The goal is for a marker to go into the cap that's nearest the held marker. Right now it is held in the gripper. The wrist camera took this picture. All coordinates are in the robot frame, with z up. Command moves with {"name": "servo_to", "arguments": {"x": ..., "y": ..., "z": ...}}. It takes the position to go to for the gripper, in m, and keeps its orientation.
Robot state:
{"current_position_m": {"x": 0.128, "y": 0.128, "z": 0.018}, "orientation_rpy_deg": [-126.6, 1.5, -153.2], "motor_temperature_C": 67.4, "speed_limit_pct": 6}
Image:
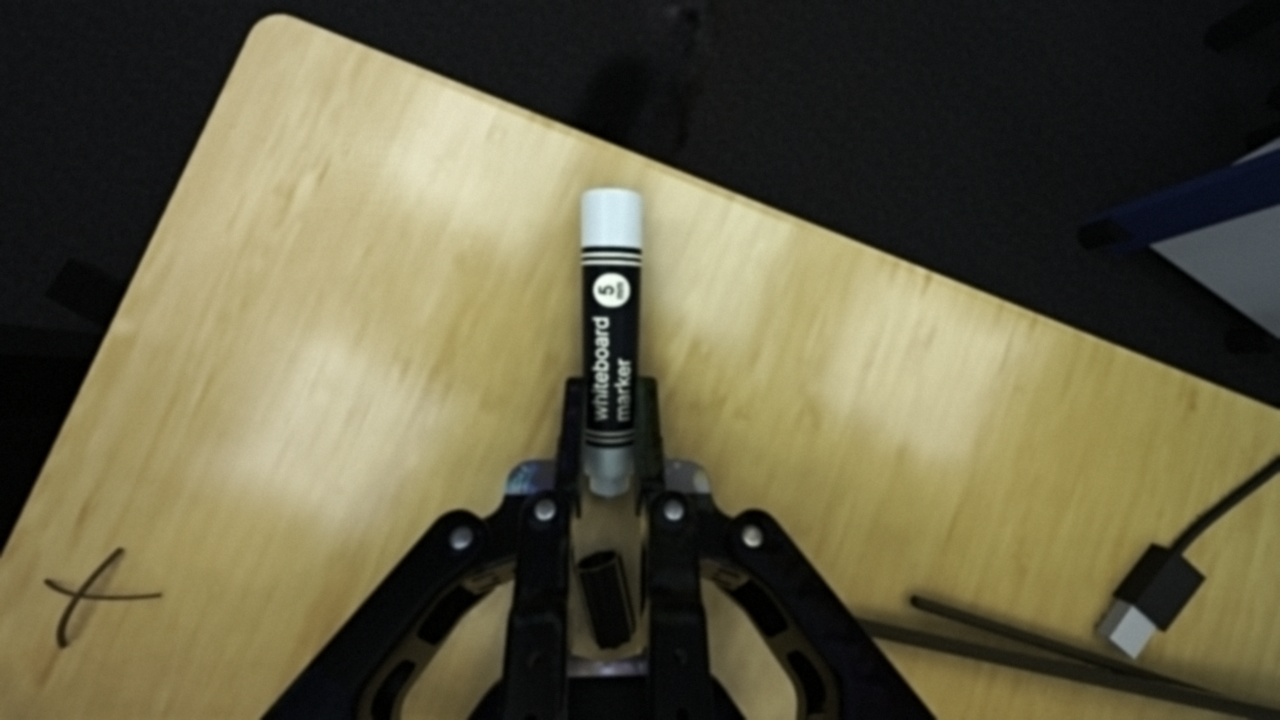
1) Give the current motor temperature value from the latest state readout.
67.4 C
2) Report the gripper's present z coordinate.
0.018
